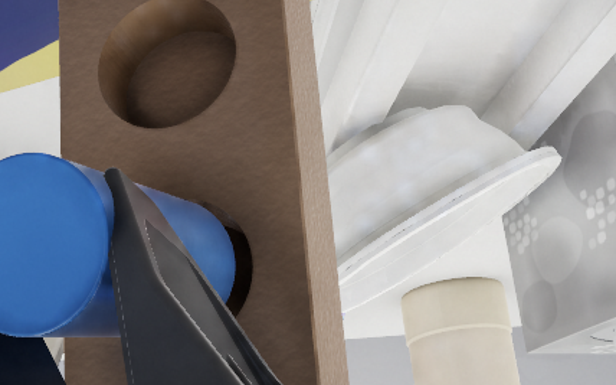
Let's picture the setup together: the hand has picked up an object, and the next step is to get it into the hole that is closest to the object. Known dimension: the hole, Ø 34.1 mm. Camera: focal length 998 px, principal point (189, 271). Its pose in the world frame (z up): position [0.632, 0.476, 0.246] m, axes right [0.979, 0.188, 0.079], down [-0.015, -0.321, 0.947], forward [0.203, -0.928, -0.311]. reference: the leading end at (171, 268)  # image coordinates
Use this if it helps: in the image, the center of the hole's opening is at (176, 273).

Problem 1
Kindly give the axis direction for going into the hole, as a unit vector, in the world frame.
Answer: [0.49, -0.87, 0.00]
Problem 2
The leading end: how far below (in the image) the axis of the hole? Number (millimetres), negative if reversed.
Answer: 0
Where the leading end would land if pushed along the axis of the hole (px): (176, 272)
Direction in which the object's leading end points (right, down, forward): [0.37, 0.06, 0.93]
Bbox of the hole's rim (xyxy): [104, 199, 252, 350]
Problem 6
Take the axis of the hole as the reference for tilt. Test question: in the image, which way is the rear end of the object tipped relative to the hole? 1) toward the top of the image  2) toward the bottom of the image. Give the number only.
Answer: 2
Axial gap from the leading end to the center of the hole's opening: 3 mm
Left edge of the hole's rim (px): (104, 280)
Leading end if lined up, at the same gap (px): (171, 269)
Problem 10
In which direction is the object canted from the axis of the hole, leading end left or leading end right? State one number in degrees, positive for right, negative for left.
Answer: 4
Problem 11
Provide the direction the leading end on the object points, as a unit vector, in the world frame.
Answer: [0.55, -0.81, -0.20]
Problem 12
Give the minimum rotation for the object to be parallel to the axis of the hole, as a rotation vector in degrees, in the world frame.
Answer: [-10, -6, -5]
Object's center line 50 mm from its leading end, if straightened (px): (70, 186)
